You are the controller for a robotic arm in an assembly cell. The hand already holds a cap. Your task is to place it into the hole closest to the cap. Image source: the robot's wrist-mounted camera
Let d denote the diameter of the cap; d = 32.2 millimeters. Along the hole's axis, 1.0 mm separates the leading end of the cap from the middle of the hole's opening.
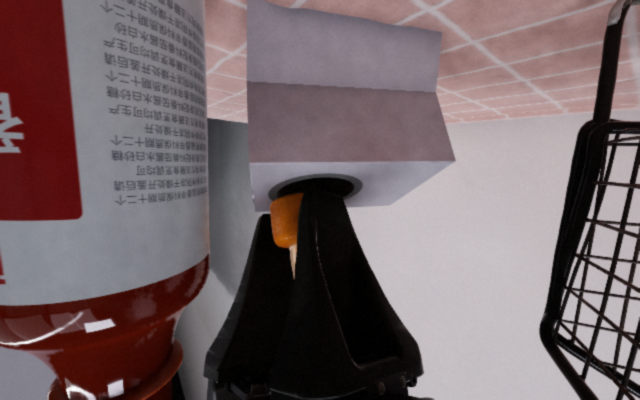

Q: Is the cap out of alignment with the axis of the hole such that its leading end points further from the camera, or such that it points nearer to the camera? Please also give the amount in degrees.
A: 1 deg further

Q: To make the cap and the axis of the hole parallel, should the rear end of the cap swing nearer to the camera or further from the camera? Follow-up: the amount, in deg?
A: 1 deg further

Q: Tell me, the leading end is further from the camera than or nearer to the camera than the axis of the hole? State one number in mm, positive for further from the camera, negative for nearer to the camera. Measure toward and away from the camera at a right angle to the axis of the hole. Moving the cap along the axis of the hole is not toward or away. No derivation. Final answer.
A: 11.3
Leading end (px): [301, 203]
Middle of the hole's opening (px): [315, 192]
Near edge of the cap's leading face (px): [299, 192]
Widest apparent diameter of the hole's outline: 78 px
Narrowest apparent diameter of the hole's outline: 26 px
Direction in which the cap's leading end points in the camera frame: [-0.13, -0.94, 0.31]
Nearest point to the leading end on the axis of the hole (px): [316, 194]
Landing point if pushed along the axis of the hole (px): [301, 201]
